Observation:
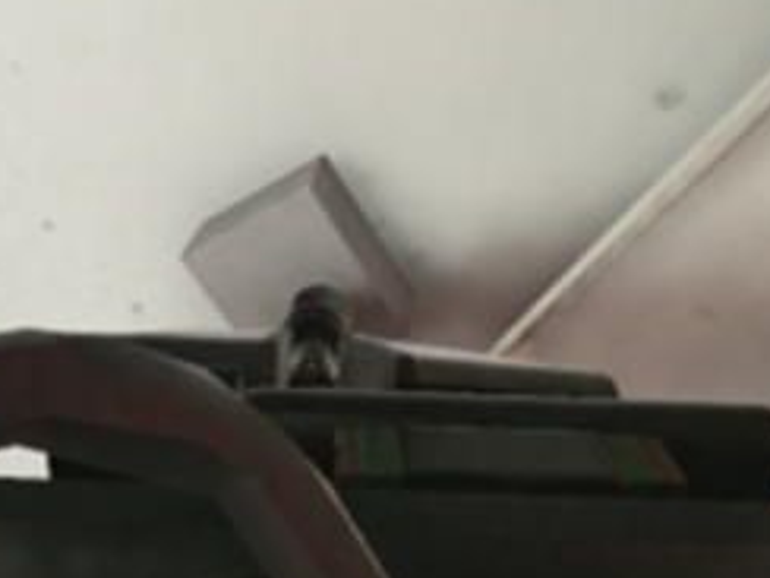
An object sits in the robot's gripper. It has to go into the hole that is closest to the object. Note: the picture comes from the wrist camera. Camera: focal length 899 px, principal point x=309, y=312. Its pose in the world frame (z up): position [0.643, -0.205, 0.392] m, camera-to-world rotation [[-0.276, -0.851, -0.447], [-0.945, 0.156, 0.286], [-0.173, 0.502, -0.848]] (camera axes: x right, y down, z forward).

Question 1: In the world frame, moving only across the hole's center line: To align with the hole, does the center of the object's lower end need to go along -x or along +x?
-x

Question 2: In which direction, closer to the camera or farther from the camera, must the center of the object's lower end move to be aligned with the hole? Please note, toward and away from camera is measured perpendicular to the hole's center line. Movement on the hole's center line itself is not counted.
farther

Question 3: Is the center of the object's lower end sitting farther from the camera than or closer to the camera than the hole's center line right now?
closer

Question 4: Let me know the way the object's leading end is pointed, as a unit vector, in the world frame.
[0.04, 0.13, -0.99]

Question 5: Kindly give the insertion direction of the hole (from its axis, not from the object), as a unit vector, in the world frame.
[0.00, 0.00, -1.00]

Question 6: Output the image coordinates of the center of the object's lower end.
x=314, y=329

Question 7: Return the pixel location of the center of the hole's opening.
x=322, y=312

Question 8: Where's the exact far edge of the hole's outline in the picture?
x=314, y=338

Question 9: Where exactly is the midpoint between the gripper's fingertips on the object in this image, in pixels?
x=311, y=362

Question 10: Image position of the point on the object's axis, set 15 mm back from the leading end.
x=312, y=371

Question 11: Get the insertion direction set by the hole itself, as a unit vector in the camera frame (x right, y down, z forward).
[0.17, -0.50, 0.85]

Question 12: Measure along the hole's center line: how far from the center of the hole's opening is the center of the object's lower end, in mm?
9.9 mm

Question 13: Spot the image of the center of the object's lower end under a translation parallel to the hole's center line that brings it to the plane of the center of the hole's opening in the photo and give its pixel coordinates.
x=322, y=304
